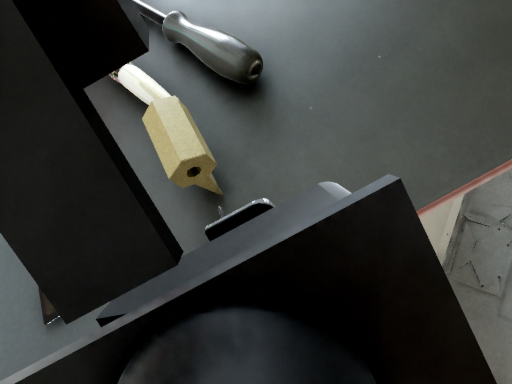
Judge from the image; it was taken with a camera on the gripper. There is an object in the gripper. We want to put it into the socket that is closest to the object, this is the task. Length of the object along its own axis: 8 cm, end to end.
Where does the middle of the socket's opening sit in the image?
(193, 171)
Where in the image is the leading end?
(218, 206)
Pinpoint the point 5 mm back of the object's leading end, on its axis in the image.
(222, 213)
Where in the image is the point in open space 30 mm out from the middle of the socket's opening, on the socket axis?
(216, 218)
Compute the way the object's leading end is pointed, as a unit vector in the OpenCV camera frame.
[-0.40, -0.74, 0.54]
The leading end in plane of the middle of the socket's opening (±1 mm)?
no
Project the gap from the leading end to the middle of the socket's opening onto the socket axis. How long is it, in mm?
20.1 mm
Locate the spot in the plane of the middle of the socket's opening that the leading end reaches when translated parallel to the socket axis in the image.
(203, 176)
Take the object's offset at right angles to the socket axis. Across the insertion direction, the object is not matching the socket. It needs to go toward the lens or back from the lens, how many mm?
Toward the lens, 7.9 mm.
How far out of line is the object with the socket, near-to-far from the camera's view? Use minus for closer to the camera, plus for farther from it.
+7.9 mm
